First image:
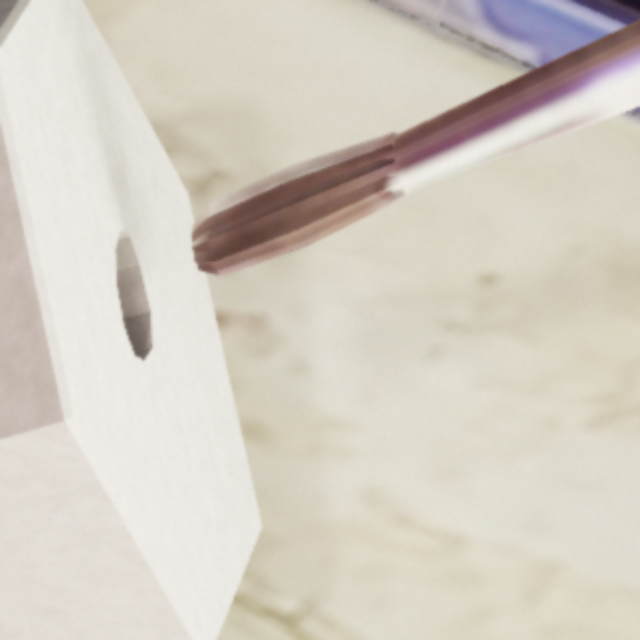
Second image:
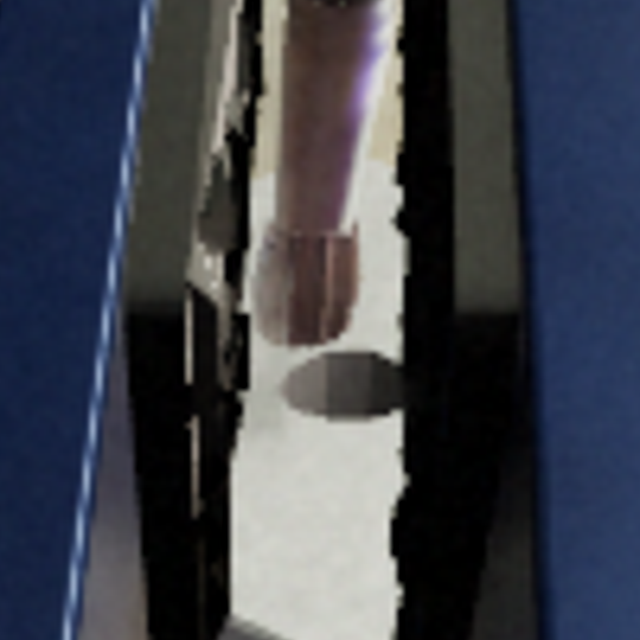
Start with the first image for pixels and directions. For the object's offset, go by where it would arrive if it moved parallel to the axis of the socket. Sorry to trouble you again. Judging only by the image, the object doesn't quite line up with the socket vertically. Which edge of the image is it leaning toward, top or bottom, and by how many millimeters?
Top, 2.2 mm
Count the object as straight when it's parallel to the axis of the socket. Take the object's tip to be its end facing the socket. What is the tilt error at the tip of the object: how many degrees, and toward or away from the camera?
6° away from the camera
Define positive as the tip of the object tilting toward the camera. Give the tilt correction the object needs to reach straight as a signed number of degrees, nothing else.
6
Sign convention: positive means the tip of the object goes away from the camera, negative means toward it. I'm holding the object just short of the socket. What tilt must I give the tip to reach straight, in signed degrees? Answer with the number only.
-6
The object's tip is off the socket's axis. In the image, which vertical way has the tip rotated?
Down
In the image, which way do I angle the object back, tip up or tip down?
Tip up
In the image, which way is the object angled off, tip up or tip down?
Tip down
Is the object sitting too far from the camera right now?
Yes
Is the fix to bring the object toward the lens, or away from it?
Toward the lens, 3.4 mm.
